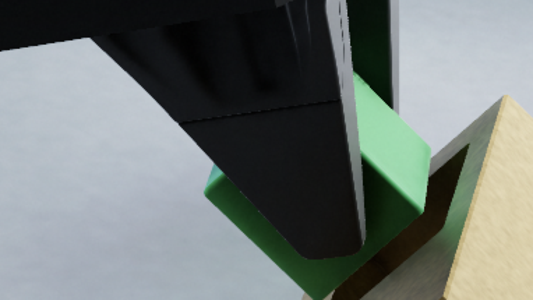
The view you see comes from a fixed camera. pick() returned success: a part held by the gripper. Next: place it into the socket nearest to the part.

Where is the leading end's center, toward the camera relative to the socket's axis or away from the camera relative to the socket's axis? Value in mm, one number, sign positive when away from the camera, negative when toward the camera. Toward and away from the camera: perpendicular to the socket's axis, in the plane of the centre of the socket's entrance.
2.5
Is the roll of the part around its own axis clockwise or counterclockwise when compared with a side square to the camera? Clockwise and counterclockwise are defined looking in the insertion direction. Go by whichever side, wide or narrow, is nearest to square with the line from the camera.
Clockwise
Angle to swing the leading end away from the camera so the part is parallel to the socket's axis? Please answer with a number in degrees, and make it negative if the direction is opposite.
-1.2
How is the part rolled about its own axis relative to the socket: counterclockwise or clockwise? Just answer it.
Counterclockwise
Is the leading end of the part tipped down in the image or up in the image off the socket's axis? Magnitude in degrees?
0.9° down
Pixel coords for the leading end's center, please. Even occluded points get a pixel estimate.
(381, 230)
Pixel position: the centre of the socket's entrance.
(395, 236)
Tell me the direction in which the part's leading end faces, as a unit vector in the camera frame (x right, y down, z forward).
[0.71, 0.69, 0.11]
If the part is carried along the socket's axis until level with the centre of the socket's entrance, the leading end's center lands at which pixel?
(389, 238)
